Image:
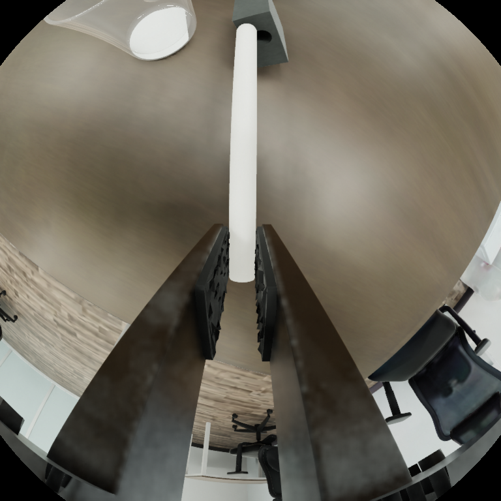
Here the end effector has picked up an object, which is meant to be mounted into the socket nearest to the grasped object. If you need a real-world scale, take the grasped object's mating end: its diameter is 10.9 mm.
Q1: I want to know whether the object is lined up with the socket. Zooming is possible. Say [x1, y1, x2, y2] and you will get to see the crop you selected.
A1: [190, 0, 290, 100]
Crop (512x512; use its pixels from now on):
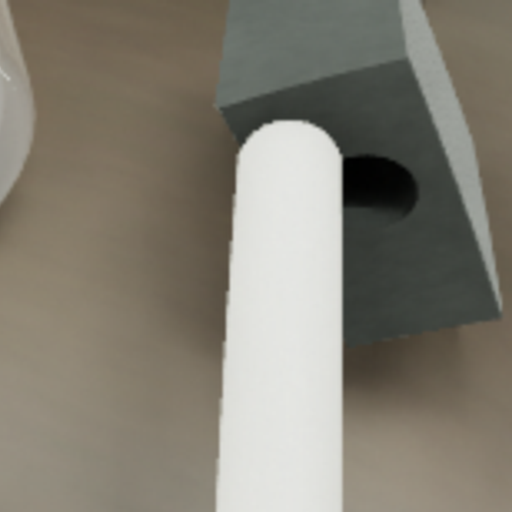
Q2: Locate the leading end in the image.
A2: (290, 145)
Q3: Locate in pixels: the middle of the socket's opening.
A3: (366, 192)
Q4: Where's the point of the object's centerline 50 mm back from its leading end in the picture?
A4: (279, 484)
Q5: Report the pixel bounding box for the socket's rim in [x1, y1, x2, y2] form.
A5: [314, 155, 418, 229]
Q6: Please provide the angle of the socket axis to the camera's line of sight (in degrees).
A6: 33°
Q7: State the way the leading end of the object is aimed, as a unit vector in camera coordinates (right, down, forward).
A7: [0.01, -0.99, -0.17]
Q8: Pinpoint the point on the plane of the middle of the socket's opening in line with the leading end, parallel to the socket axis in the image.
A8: (290, 139)
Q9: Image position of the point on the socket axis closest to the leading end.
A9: (367, 199)
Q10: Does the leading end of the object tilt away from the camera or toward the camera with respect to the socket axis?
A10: Toward
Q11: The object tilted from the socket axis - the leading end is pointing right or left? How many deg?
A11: Right, 1°
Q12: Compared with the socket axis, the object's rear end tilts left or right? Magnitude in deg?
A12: Left, 1°
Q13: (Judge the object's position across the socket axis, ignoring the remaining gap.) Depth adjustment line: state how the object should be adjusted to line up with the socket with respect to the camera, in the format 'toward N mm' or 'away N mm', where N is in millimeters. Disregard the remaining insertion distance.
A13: away 8 mm
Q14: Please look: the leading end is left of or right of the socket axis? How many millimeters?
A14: Left, 8 mm
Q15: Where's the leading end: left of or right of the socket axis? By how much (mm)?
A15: Left, 8 mm
